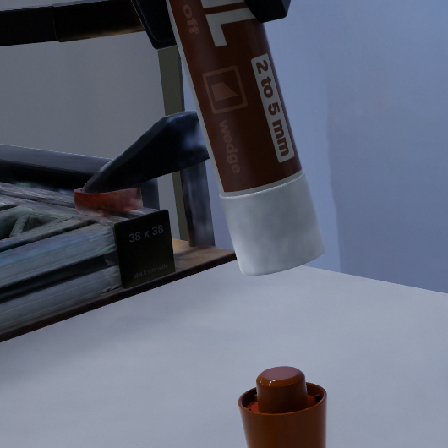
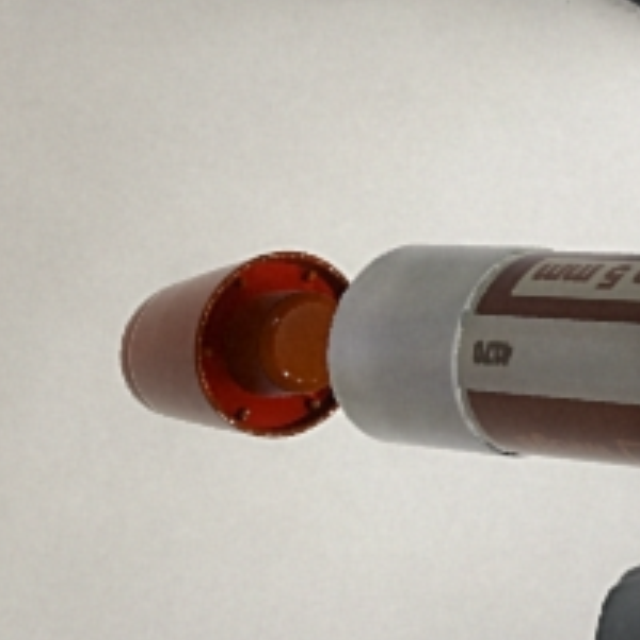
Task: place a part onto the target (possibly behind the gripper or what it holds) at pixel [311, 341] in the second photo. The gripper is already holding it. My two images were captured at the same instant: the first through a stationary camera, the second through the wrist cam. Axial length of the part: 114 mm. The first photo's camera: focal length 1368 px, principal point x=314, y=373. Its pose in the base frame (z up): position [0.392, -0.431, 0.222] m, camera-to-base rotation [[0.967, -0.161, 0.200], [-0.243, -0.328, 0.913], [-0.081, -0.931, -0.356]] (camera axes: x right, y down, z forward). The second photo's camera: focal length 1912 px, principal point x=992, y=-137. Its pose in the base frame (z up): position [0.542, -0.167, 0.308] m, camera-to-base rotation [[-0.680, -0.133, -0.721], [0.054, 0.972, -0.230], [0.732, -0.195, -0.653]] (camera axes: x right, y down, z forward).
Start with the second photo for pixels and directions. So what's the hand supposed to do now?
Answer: Tilt the part's back end 4.7° toward the top of the picture and 9.3° nearer to the camera, pivoting on its leading end. Shift the part 0.6 mm toward the top of the picture and 3.1 mm further from the camera. Then slide it straight on.
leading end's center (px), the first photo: x=283, y=261
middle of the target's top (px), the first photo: x=280, y=372
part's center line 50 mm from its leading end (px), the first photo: x=215, y=16
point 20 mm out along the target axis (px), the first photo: x=271, y=281
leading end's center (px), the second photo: x=407, y=342
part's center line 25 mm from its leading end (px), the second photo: x=603, y=355
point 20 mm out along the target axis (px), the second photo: x=416, y=335
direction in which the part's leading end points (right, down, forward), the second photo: [-0.83, 0.09, 0.54]
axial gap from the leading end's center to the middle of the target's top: 23.7 mm
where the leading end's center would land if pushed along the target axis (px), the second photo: x=281, y=349
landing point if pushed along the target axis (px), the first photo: x=293, y=369
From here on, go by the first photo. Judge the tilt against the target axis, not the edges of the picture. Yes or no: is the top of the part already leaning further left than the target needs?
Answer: yes
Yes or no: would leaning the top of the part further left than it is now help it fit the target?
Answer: no
